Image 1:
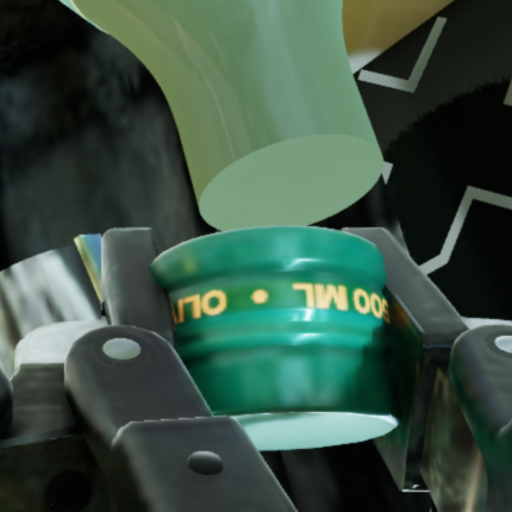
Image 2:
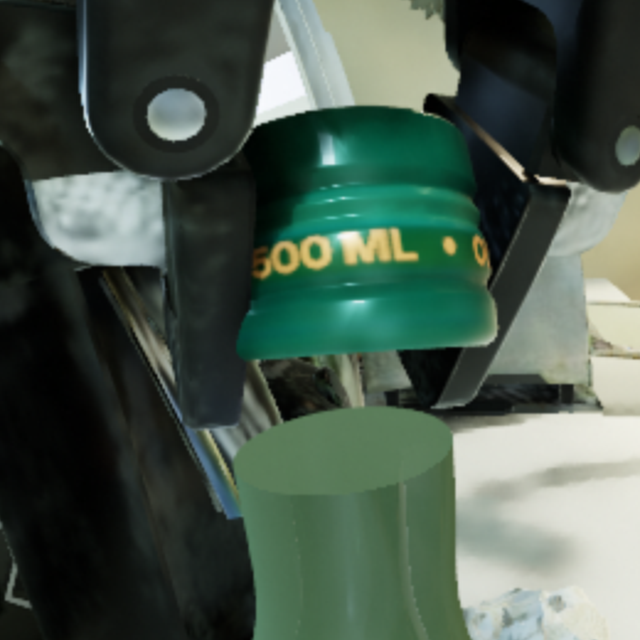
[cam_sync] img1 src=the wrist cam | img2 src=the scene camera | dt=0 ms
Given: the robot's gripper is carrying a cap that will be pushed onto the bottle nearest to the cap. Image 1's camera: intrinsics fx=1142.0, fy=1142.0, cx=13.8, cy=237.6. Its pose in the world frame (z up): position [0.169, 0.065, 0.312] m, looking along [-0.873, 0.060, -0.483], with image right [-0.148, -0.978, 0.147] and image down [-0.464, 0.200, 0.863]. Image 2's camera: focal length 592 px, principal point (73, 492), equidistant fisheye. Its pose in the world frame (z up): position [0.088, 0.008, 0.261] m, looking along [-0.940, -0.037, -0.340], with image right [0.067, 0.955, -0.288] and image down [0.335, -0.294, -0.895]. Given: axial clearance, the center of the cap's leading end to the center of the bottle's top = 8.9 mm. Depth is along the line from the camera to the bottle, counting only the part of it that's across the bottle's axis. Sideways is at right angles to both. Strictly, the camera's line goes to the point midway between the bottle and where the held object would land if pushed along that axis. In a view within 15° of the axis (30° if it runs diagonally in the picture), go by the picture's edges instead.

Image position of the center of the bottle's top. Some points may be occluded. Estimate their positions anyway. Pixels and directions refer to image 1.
(290, 187)

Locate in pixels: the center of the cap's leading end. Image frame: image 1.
(262, 261)

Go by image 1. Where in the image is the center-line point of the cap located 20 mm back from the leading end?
(274, 409)

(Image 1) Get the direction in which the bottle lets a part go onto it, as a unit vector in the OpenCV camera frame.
[-0.15, -0.86, 0.48]

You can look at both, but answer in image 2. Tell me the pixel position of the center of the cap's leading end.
(364, 350)

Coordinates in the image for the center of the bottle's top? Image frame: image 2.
(341, 444)

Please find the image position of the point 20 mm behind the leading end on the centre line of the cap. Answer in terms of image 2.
(338, 178)

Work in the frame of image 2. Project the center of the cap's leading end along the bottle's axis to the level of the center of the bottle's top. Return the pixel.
(375, 424)

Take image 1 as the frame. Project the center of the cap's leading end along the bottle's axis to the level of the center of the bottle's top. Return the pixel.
(246, 205)

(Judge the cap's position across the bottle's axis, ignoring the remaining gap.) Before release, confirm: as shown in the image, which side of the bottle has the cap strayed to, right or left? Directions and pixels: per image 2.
Right

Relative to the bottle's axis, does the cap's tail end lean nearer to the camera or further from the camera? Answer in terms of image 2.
further

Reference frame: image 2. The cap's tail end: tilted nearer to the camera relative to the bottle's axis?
no

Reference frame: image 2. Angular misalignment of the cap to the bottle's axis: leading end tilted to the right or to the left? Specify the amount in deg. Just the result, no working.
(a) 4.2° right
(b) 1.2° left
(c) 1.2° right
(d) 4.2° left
d

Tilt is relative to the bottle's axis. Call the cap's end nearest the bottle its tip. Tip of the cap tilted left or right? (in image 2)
Left

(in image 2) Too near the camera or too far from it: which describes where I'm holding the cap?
Too far from it.

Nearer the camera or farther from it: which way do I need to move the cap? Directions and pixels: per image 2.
Nearer the camera.

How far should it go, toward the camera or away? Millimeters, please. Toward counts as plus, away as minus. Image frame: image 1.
+1.3 mm

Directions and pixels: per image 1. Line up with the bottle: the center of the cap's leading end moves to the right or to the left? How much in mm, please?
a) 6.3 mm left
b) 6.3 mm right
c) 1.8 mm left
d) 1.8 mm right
b

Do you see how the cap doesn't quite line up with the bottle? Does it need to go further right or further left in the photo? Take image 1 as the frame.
It needs to go further right.
